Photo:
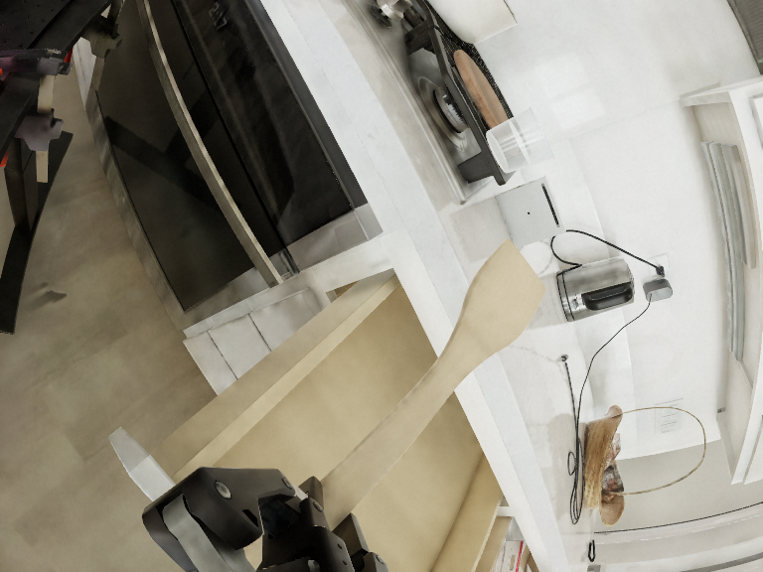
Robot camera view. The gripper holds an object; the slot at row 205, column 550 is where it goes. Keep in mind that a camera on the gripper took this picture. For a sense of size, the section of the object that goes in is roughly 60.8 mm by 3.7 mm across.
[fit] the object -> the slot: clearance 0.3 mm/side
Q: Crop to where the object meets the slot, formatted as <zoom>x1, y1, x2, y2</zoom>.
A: <zoom>300, 120, 710, 530</zoom>
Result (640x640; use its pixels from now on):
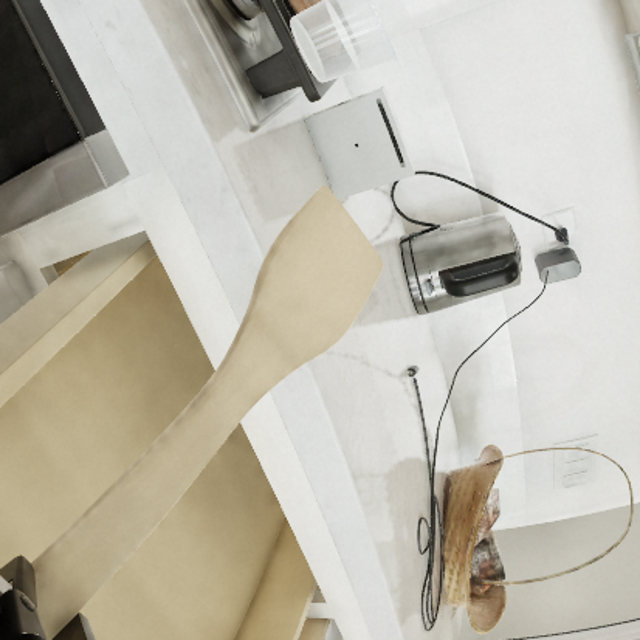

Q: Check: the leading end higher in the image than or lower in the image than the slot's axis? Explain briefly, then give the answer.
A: Leading end at (355, 224), slot at (391, 133)
Gap along the axis ≈ 233.8 mm
Pushed straight in, it lands at (382, 149)
Its miss has a component of 17.5 px down in the image
Scale that way ≈ 1.02 px/mm
Offset = 17.5 / 1.02 = 17.2 mm
=> Lower

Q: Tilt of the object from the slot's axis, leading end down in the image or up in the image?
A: Up

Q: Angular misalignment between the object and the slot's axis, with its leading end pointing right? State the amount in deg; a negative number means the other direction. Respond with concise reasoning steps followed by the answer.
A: Leading end at (355, 224)
50 mm back along its center line: (319, 276)
If it were straight, that would be at (342, 256)
The difference has a component of 20.4 px left
At about 1.99 px/mm, that's 20.4 / 1.99 = 10.3 mm
Its back end leans asin(10.3 / 50) = 12° that way, so its leading end points right
=> +12

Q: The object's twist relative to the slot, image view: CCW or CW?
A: CCW

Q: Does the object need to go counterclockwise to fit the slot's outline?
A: No

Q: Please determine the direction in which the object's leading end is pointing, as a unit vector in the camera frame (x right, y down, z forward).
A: [0.65, -0.56, 0.51]

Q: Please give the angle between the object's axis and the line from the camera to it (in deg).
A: 39 deg
